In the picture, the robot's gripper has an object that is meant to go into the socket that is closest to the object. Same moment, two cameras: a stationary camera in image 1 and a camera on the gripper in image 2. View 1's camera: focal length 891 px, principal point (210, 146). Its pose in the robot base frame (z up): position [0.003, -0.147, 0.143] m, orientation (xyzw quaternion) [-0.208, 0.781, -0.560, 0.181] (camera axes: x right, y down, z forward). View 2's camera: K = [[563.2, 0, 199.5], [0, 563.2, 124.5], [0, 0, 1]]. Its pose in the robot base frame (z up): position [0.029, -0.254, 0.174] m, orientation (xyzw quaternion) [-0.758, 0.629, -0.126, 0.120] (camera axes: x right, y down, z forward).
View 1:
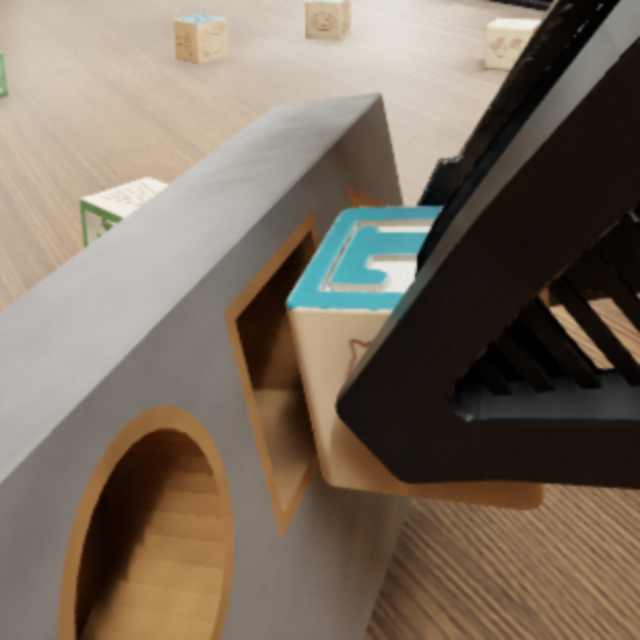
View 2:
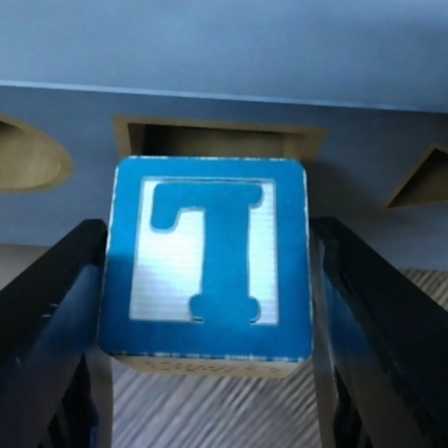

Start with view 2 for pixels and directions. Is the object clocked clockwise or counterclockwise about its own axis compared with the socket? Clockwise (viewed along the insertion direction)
counterclockwise
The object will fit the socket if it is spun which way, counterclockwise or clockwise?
clockwise
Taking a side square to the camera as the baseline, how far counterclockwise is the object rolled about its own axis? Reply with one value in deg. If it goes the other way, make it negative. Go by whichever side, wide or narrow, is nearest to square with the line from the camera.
2
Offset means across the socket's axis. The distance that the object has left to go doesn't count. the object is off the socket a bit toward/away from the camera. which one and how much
toward, 4 mm
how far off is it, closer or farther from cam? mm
closer, 4 mm
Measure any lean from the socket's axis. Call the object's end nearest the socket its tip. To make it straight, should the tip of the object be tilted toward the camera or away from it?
The tip should be tilted 3° away from the camera.
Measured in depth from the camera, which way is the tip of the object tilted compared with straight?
Toward the camera
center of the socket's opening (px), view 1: (298, 361)
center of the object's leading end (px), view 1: (330, 338)
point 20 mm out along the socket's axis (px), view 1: (424, 363)
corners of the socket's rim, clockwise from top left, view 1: (310, 229), (347, 393), (283, 513), (235, 320)
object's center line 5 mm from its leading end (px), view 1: (362, 340)
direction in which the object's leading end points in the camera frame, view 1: [-0.89, 0.05, 0.44]
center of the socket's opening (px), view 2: (214, 169)
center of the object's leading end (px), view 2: (212, 190)
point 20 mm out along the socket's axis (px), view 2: (209, 269)
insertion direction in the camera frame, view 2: [0.05, -0.85, 0.52]
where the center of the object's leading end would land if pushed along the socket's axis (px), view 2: (214, 159)
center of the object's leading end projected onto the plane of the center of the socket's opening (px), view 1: (291, 338)
